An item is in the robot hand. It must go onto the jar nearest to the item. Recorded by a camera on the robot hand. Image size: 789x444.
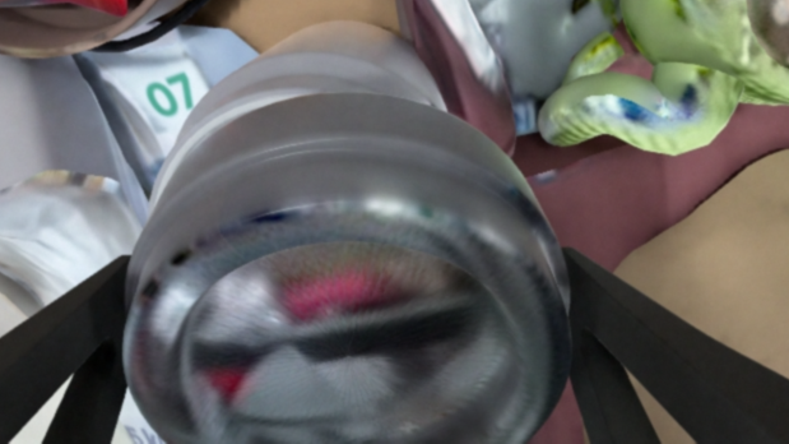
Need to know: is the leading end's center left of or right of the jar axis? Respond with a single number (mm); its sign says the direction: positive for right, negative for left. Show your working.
Leading end at (347, 261), jar at (301, 245)
Gap along the axis ≈ 13.4 mm
Pushed straight on, it lands at (352, 231)
Its miss has a component of 46.0 px right
Scale that way ≈ 4.03 px/mm
Offset = 46.0 / 4.03 = 11.4 mm
=> 11.4
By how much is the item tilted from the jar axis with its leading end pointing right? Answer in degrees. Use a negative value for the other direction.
-8
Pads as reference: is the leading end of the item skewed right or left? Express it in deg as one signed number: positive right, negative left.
0
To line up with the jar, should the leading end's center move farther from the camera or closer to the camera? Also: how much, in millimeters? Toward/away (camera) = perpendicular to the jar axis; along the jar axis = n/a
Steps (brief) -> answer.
Leading end at (347, 261), jar at (301, 245)
Gap along the axis ≈ 13.4 mm
Pushed straight on, it lands at (352, 231)
Its miss has a component of 26.4 px closer to the camera
Scale that way ≈ 3.66 px/mm
Offset = 26.4 / 3.66 = 7.2 mm
=> 7.2 mm farther
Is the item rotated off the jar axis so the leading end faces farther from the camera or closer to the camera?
Closer
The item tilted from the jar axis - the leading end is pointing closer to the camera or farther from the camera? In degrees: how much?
11° closer
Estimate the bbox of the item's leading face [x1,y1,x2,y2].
[154, 89, 539, 388]
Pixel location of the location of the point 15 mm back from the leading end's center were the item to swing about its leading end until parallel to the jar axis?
(341, 305)
